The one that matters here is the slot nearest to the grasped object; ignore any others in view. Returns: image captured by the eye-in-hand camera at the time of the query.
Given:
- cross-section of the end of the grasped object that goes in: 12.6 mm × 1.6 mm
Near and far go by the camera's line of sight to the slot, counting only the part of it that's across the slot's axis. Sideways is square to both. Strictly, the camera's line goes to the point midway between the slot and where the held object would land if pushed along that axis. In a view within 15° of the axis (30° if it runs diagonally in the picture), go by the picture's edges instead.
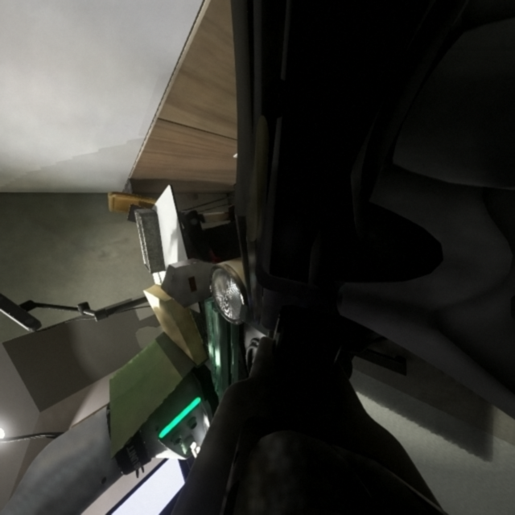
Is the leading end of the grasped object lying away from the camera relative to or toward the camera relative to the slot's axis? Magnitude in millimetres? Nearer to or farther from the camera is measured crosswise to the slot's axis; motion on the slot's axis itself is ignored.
Toward, 4.8 mm
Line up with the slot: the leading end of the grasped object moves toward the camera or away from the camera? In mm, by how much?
Away, 4.8 mm
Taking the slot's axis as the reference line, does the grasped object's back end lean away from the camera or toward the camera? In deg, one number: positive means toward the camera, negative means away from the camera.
-1
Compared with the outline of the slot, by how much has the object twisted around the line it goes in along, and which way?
Clockwise, 23°.
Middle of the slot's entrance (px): (192,284)
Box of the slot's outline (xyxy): [188, 276, 196, 291]
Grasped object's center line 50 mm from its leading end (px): (292,339)
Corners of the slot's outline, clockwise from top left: (188,278), (194,276), (196,289), (191,291)
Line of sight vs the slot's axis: 28°
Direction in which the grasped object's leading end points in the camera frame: [-0.71, -0.13, 0.69]
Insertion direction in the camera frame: [-0.69, -0.14, 0.71]
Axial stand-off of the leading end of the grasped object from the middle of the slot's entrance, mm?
Can't tell exactly from this far: probably 94 to 118 mm. A closer look would settle it.
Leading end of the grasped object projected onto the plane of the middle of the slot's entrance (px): (190,281)
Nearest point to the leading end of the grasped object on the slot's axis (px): (242,314)
